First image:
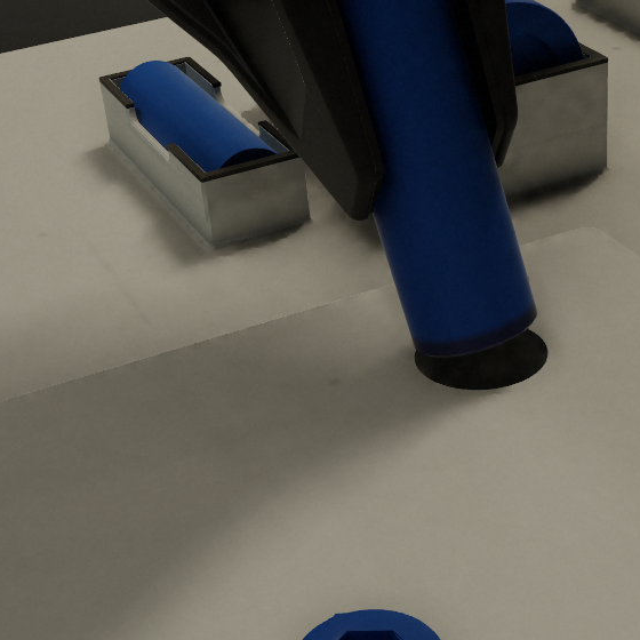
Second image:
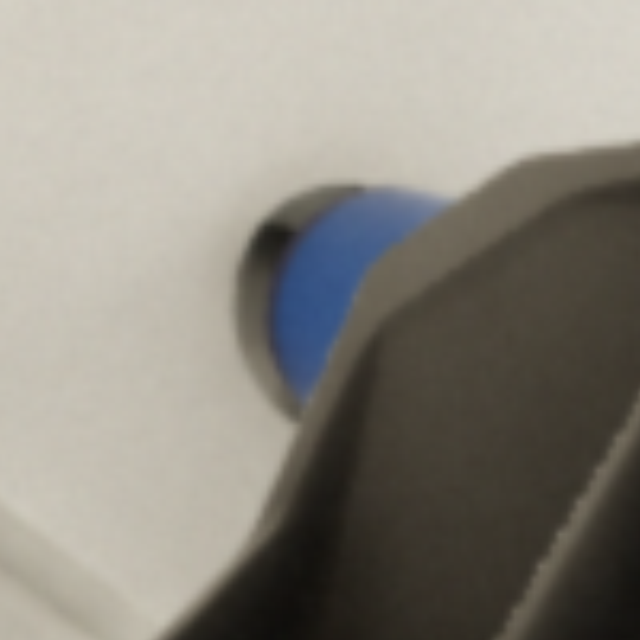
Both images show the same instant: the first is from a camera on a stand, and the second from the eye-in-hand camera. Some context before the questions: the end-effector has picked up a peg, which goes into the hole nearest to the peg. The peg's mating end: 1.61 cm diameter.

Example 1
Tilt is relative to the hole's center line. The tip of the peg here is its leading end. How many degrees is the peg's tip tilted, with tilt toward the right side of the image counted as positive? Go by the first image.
13°

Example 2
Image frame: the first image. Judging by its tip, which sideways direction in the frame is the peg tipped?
Right

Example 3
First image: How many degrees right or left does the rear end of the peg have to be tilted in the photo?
13° right.

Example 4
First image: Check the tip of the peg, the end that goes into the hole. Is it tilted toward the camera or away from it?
Toward the camera

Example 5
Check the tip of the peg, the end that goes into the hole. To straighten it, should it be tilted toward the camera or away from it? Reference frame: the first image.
Away from it

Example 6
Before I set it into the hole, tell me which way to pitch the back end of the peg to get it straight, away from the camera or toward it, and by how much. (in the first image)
Toward the camera by 11°
